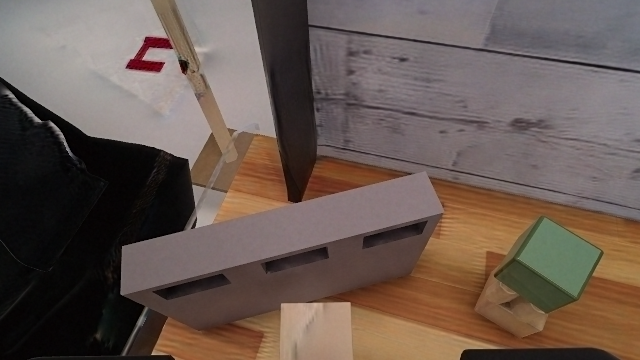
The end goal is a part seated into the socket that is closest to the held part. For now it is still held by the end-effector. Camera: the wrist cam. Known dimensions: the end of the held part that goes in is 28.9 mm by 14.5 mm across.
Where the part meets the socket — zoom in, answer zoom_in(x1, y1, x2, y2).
zoom_in(220, 160, 420, 360)
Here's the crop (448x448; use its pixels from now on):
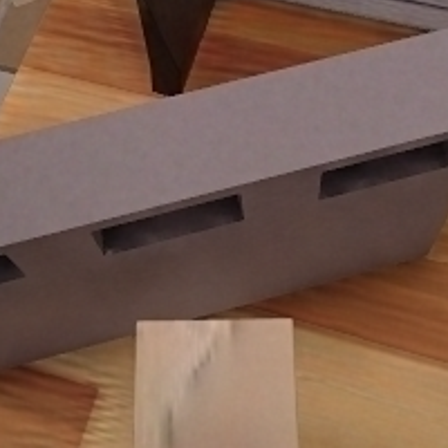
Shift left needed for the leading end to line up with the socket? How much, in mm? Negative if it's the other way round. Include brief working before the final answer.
Leading end at x=215, y=324, socket at x=170, y=225
Gap along the axis ≈ 21.9 mm
Pushed straight in, it lands at x=189, y=217
Its miss has a component of 20.7 px right
Scale that way ≈ 4.88 px/mm
Offset = 20.7 / 4.88 = 4.2 mm
Final answer: 4.2
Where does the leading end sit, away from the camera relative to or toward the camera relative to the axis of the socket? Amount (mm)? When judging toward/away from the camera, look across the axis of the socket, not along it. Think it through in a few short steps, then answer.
Leading end at x=215, y=324, socket at x=170, y=225
Gap along the axis ≈ 21.9 mm
Pushed straight in, it lands at x=189, y=217
Its miss has a component of 3.4 px toward the camera
Scale that way ≈ 1.65 px/mm
Offset = 3.4 / 1.65 = 2.1 mm
Final answer: toward, 2.1 mm
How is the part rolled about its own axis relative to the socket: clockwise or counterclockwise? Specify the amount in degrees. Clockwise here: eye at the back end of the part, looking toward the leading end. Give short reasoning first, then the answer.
Across its leading end, its midline runs from x=139, y=325 to x=290, y=323
Matched to the socket, that would run from x=140, y=325 to x=290, y=322
So it's rolled about 2° clockwise
Final answer: clockwise, 2°
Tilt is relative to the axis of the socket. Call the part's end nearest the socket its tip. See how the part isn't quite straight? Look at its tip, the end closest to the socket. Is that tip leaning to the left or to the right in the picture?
Right
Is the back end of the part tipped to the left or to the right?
left
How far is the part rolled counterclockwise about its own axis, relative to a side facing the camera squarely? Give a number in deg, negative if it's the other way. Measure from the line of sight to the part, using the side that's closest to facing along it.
1
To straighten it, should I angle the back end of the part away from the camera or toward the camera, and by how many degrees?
Toward the camera, 4 degrees
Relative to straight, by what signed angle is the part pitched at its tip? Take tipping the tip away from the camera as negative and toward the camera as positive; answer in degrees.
+4°
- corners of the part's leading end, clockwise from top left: x=136, y=319, x=293, y=317, x=288, y=328, x=143, y=330
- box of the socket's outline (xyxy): [89, 193, 244, 256]
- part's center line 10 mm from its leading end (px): x=215, y=380
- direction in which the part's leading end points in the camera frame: [-0.01, -0.89, 0.45]
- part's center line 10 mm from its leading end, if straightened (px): x=228, y=378
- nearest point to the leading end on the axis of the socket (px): x=194, y=332
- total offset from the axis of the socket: 4.7 mm
